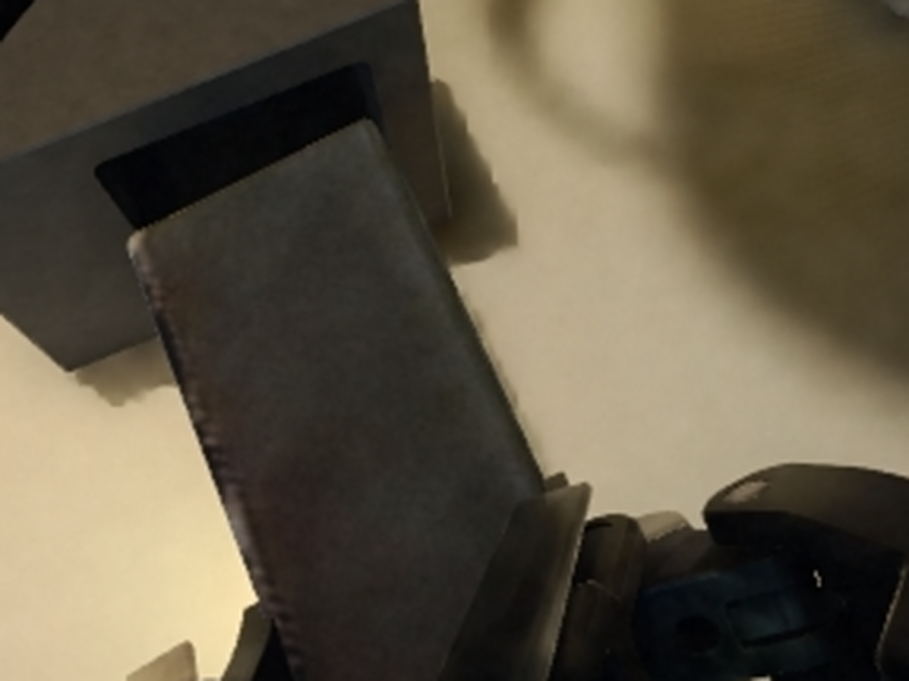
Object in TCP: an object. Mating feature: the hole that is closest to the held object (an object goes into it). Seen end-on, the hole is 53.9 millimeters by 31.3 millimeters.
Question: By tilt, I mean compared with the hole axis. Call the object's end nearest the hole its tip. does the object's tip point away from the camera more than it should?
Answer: no
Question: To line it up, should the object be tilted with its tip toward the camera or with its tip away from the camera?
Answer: Tilt it 5° with its tip away from the camera.
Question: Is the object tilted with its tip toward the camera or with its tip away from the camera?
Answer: It's tilted 5° with its tip toward the camera.
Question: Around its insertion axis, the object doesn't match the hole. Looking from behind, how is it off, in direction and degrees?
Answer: Counter-clockwise by 9°
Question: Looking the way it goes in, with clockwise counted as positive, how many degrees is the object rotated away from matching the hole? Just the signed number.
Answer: -9
